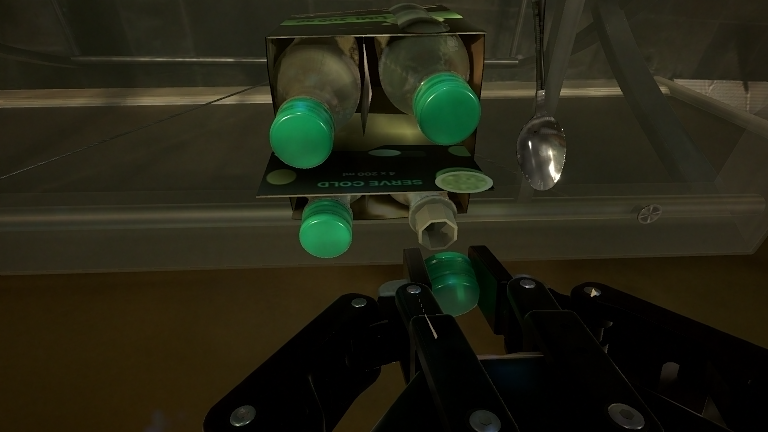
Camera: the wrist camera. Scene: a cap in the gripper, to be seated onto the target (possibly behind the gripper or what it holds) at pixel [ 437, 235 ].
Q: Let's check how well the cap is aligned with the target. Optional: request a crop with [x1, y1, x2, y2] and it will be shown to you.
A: [380, 200, 520, 340]
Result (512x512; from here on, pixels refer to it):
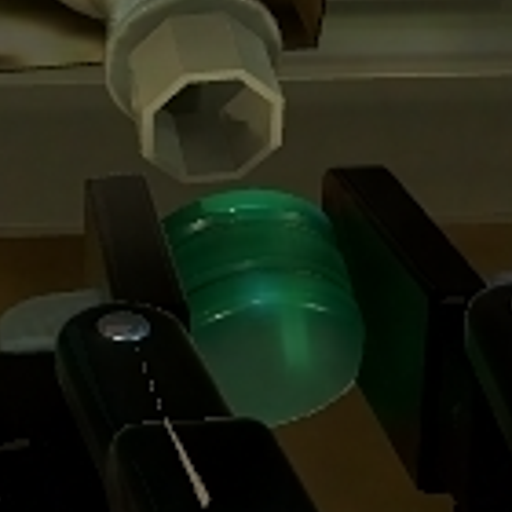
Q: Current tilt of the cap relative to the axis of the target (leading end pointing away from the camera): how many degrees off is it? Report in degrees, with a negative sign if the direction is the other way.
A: -7
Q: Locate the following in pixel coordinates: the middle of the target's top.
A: (211, 128)
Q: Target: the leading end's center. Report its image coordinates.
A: (233, 255)
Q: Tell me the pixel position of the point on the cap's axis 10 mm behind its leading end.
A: (249, 322)
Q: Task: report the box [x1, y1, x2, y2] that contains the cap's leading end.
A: [130, 186, 337, 319]
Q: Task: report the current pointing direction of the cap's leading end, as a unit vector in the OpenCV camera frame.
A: [-0.06, -0.67, 0.74]
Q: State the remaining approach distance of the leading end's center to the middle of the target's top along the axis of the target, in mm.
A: 22.3 mm
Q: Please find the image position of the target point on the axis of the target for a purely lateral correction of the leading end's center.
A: (244, 242)
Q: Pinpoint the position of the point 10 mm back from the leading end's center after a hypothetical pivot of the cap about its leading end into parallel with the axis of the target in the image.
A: (250, 315)
